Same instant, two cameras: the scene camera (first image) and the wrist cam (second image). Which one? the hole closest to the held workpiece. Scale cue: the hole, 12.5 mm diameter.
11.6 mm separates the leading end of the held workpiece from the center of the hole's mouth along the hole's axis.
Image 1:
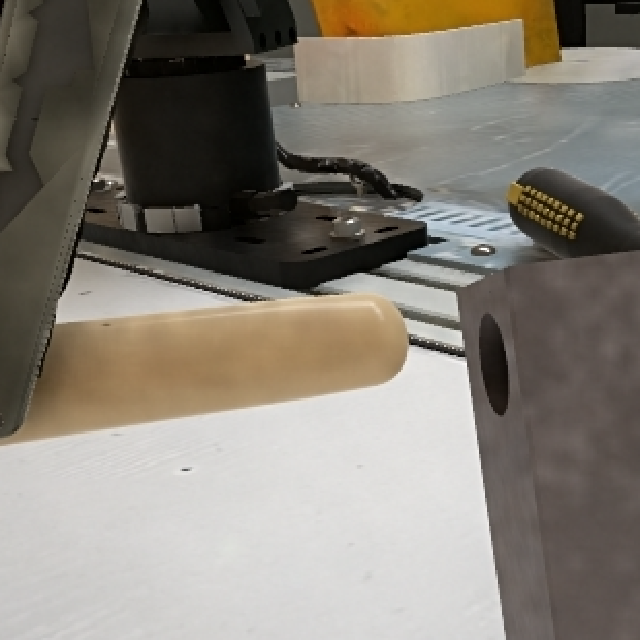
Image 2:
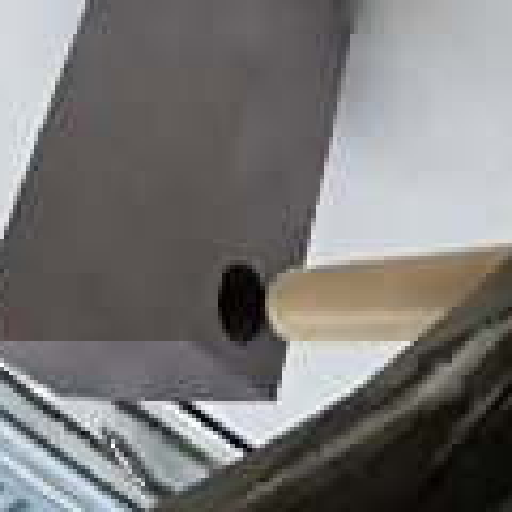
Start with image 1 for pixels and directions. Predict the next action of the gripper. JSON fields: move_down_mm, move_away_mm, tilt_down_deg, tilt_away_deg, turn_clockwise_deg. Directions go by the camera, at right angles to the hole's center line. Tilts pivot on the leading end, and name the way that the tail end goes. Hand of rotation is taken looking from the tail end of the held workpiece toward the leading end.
{"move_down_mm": 4.7, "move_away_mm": 7.4, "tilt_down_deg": 0, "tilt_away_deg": 1, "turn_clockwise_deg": 0}
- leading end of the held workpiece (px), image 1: [405, 335]
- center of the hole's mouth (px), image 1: [493, 364]
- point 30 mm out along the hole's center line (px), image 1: [241, 400]
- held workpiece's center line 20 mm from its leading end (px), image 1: [223, 359]
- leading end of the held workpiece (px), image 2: [275, 306]
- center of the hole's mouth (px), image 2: [242, 303]
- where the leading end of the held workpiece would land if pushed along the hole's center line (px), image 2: [207, 309]
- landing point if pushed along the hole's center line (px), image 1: [504, 322]

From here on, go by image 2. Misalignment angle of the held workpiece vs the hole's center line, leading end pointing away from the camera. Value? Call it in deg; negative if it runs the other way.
0
